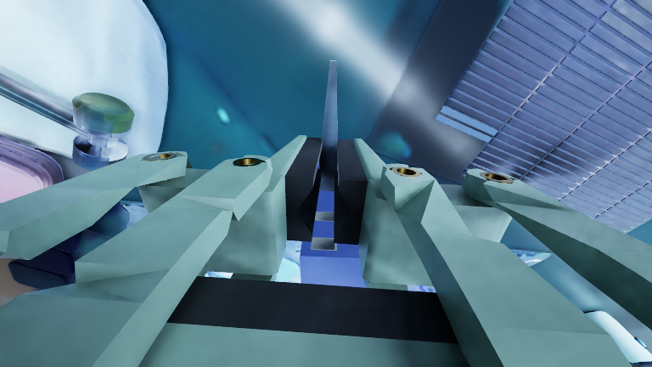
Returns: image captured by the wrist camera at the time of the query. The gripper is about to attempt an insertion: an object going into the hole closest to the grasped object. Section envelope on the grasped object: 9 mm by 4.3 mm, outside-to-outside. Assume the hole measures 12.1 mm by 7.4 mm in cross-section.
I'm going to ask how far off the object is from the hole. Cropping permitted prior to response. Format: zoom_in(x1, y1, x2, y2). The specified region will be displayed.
zoom_in(250, 140, 370, 260)
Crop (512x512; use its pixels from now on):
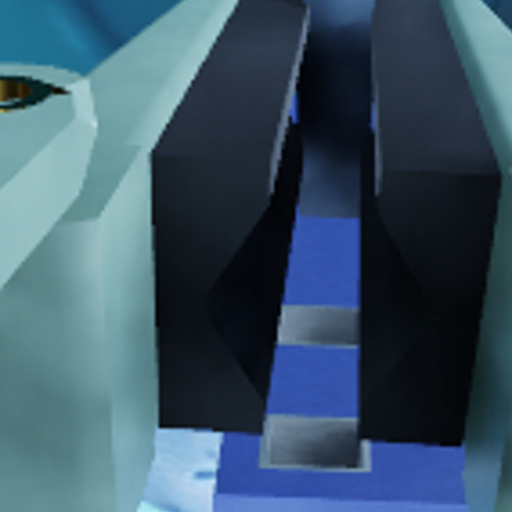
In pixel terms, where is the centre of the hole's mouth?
(318, 325)
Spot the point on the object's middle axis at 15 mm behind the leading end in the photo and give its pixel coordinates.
(334, 112)
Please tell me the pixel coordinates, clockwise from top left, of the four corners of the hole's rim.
(279, 306), (359, 310), (360, 345), (276, 341)
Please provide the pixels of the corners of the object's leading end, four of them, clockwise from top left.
(300, 196), (361, 200), (361, 219), (297, 215)
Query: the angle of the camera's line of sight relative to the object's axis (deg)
49
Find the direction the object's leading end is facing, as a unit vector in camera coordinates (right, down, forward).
[-0.03, 0.78, 0.63]
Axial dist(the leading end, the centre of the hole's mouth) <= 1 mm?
no
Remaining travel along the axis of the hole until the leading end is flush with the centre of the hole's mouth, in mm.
23 mm
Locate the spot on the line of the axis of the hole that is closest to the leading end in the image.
(325, 198)
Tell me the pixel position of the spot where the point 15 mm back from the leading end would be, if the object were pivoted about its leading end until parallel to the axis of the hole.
(335, 106)
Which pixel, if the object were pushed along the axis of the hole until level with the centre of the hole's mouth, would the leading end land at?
(323, 336)
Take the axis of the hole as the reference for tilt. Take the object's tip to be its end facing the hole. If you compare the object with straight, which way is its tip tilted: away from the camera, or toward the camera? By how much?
Away from the camera, 5 degrees
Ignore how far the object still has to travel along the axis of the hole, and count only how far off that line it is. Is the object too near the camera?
Yes
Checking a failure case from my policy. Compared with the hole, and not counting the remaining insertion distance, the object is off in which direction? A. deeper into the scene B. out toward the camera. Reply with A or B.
B
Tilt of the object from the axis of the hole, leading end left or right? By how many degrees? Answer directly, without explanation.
0°
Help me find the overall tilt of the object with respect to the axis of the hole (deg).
5
